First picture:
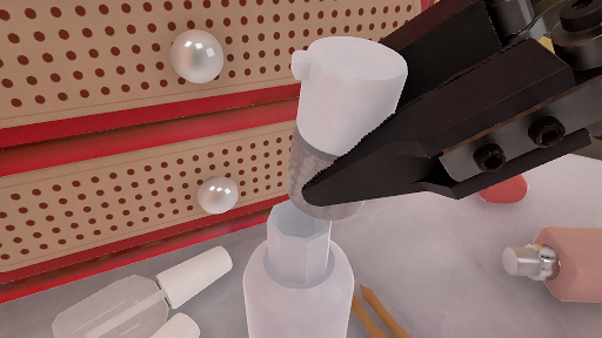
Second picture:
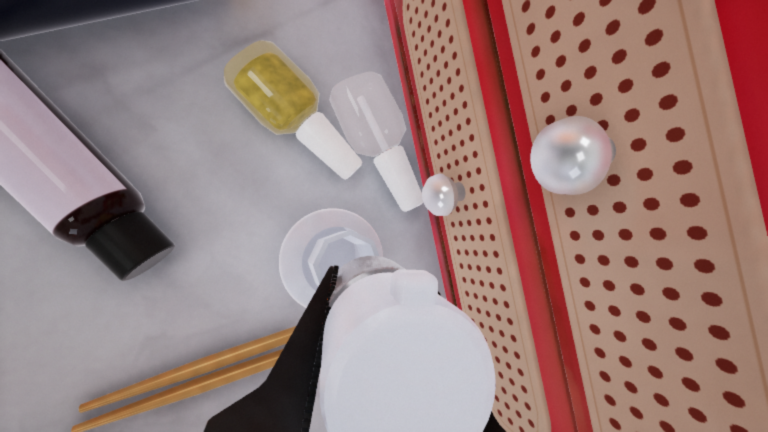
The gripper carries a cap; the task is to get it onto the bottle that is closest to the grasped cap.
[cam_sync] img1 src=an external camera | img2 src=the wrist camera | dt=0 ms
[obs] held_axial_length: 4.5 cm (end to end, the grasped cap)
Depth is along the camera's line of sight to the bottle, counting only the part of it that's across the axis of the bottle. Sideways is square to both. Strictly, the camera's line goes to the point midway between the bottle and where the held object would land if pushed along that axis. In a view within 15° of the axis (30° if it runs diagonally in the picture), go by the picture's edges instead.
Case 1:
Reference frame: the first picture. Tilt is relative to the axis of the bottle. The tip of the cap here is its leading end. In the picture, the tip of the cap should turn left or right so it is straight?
right

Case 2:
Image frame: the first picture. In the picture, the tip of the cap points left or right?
left

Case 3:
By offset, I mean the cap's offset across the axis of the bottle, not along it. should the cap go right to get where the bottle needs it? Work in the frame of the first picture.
no

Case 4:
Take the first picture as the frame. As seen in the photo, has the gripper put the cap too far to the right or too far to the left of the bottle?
It has put it too far to the right.

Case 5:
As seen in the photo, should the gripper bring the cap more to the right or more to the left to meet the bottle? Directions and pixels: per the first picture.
It should bring it more to the left.

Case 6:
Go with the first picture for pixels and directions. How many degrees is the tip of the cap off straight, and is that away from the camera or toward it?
7.0°, away from the camera

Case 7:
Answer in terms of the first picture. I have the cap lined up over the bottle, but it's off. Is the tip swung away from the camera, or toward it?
Away from the camera.

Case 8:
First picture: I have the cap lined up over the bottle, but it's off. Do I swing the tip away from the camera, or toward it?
Toward the camera.

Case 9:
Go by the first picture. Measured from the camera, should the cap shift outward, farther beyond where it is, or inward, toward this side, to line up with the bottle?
Inward

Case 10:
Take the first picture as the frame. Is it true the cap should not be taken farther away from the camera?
Yes
